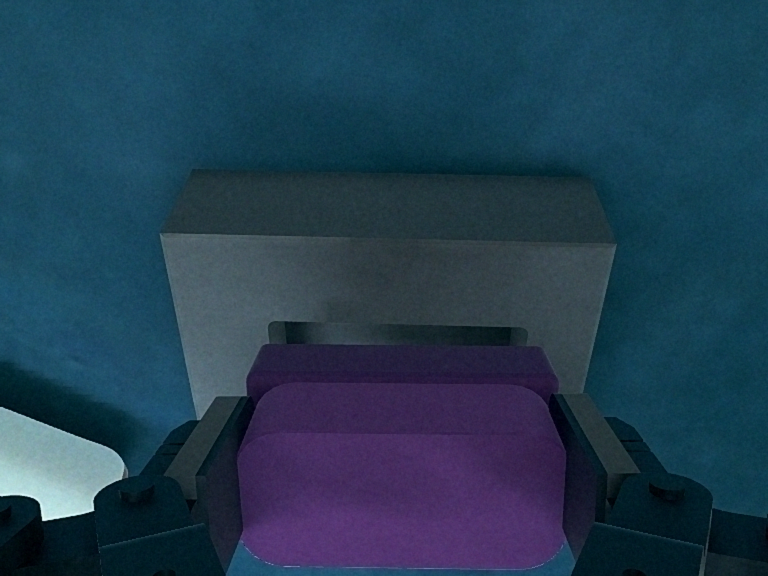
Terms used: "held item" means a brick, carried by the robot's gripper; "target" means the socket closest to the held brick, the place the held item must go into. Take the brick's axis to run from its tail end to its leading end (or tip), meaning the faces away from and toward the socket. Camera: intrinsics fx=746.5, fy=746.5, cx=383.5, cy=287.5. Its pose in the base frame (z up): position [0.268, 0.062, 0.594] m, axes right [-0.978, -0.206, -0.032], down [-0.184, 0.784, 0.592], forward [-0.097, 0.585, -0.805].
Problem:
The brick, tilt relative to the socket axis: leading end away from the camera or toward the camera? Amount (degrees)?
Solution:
away, 19 degrees
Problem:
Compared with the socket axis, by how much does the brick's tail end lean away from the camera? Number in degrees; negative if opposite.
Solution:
-19
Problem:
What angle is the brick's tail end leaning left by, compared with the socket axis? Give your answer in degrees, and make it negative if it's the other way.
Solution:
-1
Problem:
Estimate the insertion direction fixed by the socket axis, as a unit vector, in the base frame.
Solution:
[0.00, 0.00, -1.00]
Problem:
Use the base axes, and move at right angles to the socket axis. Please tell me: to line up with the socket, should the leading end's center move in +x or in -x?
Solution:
-x
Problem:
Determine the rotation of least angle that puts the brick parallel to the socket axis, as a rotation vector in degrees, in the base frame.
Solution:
[-19, -3, 0]
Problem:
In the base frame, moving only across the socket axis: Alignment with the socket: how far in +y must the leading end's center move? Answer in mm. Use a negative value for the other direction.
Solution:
+13.9
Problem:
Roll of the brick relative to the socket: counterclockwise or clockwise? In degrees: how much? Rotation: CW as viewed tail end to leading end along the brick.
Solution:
counterclockwise, 1 degree
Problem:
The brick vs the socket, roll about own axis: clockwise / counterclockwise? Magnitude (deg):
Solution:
counterclockwise, 1 degree
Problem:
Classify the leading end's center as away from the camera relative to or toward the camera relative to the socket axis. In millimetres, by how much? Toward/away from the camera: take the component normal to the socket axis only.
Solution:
toward, 13.9 mm
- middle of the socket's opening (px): [396, 374]
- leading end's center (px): [401, 408]
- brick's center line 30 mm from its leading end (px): [401, 478]
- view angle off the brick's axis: 27 degrees
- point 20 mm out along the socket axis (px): [394, 428]
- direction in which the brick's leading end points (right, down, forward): [0.02, -0.30, 0.95]
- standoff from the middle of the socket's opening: 26.8 mm
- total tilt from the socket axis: 19 degrees
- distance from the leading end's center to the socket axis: 14.0 mm
